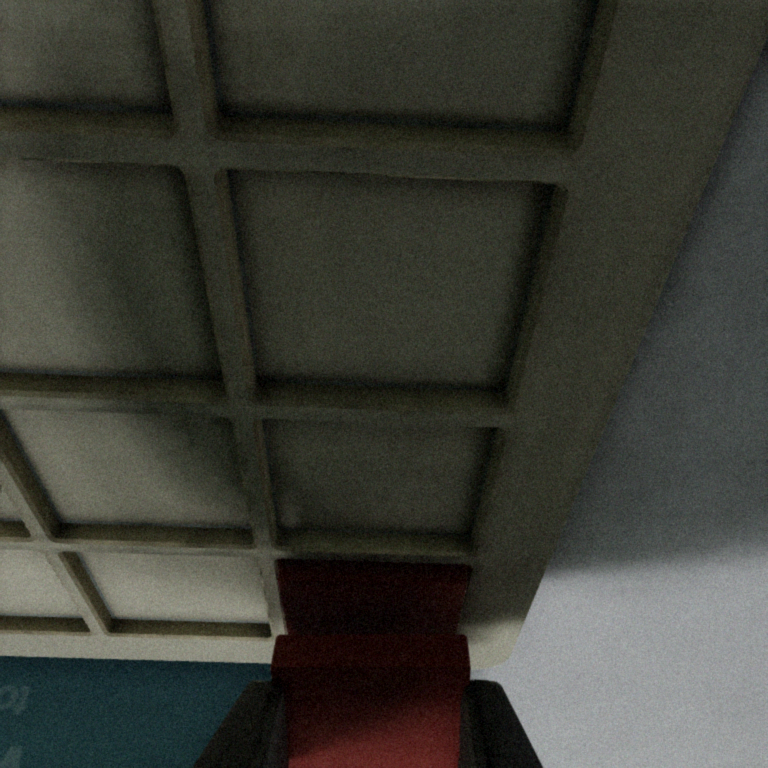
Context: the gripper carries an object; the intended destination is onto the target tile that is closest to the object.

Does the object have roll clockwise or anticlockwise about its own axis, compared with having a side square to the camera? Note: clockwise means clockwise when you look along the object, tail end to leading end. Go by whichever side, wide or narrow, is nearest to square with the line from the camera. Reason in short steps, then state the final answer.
Across its leading end, its midline runs from (283, 697) to (463, 697)
Square to the camera, that would run from (282, 695) to (463, 700)
So it's rolled about 2° anticlockwise
=> anticlockwise
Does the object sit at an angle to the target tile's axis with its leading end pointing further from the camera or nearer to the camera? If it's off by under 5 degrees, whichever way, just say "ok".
further
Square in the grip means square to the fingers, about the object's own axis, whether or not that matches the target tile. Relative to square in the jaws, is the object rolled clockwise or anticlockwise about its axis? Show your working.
Across its leading end, its midline runs from (283, 697) to (463, 697)
Square in the fingers, that would run from (282, 695) to (463, 700)
So it's rolled about 2° anticlockwise
=> anticlockwise
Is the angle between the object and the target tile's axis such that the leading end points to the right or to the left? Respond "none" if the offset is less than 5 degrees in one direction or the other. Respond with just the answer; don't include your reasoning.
none
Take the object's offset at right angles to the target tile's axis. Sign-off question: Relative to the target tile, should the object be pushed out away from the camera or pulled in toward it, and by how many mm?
In toward the camera, 3.6 mm
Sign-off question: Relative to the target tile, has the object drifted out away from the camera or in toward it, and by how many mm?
Out away from the camera, 3.6 mm
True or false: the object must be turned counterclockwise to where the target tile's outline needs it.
False
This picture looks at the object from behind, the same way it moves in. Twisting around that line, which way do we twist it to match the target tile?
Clockwise.
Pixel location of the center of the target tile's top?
(372, 623)
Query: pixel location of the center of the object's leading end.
(373, 697)
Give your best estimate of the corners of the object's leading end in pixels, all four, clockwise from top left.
(275, 633), (467, 633), (460, 755), (289, 755)
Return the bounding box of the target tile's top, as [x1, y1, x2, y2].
[275, 579, 469, 660]
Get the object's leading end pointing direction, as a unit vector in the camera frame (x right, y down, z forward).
[0.01, -0.48, 0.88]
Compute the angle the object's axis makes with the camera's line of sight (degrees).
52 degrees
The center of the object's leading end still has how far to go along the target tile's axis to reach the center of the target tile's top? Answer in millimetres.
9.1 mm
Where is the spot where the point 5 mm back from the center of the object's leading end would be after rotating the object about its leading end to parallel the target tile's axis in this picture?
(372, 736)
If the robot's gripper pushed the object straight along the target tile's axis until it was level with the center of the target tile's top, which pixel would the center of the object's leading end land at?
(374, 634)
